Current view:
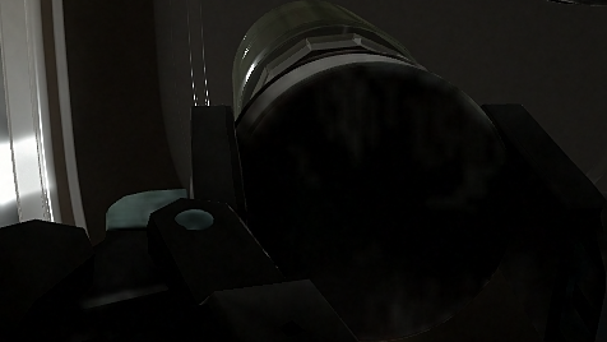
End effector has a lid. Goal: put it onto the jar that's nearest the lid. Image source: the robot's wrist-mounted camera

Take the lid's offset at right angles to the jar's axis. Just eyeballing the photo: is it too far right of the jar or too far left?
It's too far left.

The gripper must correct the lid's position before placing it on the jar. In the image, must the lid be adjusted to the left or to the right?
To the right

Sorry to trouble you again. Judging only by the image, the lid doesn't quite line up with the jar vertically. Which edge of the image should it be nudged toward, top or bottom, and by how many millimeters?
Top, 2.4 mm

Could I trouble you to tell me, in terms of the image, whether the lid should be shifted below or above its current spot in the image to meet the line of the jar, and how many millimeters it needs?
Above, 2.4 mm

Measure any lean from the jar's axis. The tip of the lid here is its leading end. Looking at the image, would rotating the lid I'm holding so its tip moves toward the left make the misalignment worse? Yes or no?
Yes

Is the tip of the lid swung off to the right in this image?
No.

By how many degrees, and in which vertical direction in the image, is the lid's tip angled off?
2° down
